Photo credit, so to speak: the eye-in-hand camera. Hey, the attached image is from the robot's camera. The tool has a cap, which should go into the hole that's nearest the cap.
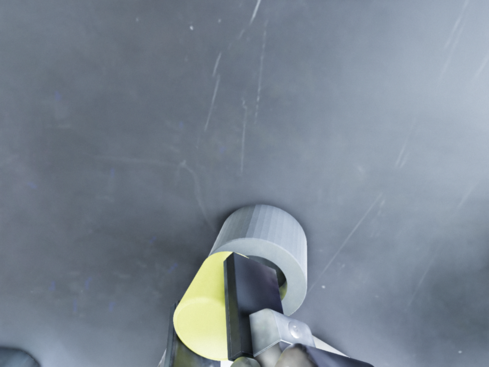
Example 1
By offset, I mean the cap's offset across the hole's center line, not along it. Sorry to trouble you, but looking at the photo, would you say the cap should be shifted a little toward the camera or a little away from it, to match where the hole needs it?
away
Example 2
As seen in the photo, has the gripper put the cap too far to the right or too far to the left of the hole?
It has put it too far to the left.
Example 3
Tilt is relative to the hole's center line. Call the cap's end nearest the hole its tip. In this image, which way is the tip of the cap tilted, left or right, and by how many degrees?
Right, 4.2 degrees
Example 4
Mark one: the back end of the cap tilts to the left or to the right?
left
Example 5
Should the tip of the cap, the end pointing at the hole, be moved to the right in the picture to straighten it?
No
